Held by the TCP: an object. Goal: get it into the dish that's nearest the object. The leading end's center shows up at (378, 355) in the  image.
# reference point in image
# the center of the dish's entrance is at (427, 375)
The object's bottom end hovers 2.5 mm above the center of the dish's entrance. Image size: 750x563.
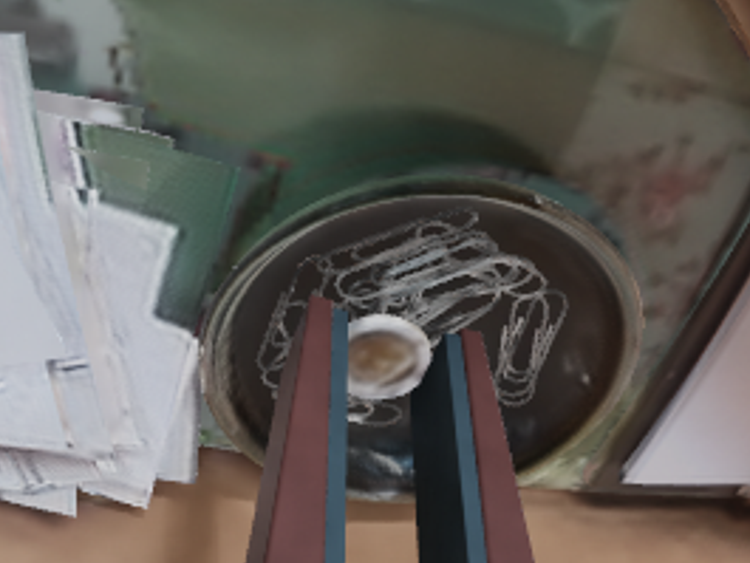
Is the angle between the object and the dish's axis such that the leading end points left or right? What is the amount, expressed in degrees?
0°
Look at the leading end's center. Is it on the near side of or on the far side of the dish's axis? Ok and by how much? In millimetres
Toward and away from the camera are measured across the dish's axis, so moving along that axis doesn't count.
Near side, 10.0 mm
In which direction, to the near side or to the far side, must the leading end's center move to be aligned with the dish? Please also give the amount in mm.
Far side, 10.0 mm
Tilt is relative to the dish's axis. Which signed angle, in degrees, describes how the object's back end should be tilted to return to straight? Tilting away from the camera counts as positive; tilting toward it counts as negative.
+4°
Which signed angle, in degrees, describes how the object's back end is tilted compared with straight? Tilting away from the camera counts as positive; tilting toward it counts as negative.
-4°
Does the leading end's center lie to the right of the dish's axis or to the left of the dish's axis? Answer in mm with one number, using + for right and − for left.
-9.0
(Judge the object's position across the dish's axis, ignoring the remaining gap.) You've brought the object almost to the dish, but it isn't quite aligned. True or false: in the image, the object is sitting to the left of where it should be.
True
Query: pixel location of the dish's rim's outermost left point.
(215, 397)
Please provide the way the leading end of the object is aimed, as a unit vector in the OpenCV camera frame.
[0.01, -0.45, 0.89]
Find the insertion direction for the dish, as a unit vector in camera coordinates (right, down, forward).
[-0.01, -0.51, 0.86]
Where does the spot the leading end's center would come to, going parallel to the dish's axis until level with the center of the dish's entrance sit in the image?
(377, 346)
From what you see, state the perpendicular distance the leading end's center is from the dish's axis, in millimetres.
13.5 mm
